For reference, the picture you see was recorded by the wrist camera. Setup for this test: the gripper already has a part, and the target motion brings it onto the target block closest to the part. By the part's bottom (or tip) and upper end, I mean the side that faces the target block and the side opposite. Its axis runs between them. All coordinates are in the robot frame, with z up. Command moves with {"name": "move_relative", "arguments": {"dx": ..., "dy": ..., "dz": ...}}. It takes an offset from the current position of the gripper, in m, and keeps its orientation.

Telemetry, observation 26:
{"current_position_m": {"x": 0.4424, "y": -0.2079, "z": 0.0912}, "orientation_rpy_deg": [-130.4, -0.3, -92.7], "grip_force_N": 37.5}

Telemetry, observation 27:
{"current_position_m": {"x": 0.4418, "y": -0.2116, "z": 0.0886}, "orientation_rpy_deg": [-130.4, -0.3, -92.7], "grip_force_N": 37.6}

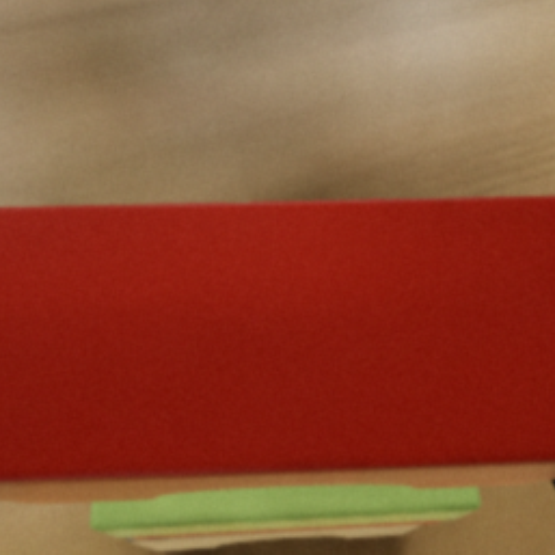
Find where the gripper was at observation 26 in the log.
{"x": 0.4424, "y": -0.2079, "z": 0.0912}

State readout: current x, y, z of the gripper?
{"x": 0.4418, "y": -0.2116, "z": 0.0886}
